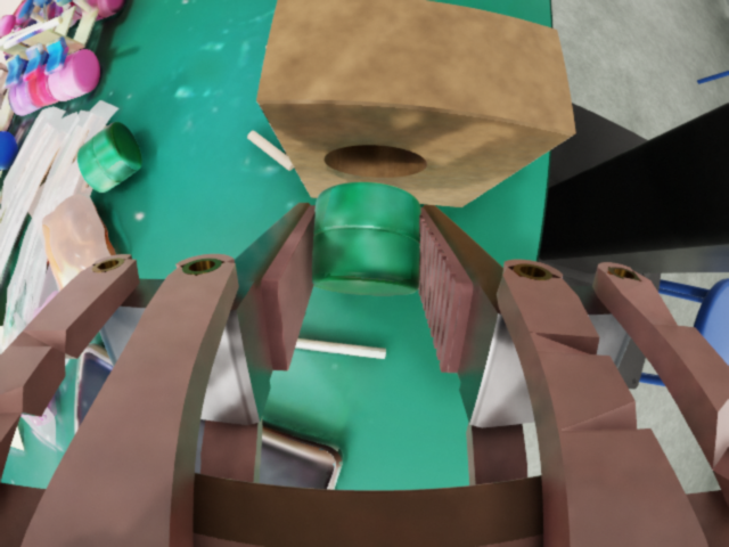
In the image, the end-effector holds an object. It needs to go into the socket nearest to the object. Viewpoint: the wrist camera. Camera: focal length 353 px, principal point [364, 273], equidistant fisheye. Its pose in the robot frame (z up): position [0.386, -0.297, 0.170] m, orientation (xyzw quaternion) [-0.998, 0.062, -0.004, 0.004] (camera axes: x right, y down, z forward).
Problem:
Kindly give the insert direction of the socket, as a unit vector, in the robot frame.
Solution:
[0.18, 0.98, 0.00]
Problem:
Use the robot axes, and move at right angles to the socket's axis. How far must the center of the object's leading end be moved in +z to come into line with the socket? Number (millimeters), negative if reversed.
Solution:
-5.6
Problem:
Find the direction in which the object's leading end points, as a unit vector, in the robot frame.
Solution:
[0.19, 0.97, -0.18]
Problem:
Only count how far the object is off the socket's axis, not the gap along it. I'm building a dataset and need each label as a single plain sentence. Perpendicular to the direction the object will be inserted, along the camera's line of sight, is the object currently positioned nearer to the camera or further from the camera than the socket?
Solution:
It is positioned nearer to the camera.
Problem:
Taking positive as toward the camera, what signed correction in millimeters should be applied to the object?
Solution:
-5.6 mm
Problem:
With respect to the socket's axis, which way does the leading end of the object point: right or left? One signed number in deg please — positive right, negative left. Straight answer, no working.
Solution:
1
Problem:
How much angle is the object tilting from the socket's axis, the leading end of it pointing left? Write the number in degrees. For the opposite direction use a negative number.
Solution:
-1
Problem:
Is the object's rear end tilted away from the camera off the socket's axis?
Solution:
no
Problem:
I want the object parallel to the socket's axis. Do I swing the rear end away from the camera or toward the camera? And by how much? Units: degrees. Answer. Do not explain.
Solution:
10° away
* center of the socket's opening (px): [375, 163]
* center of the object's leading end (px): [368, 202]
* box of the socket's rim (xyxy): [323, 144, 427, 177]
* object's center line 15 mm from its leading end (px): [365, 249]
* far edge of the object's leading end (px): [367, 219]
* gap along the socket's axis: 14.5 mm
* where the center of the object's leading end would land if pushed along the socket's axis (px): [371, 157]
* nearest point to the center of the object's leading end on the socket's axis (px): [373, 206]
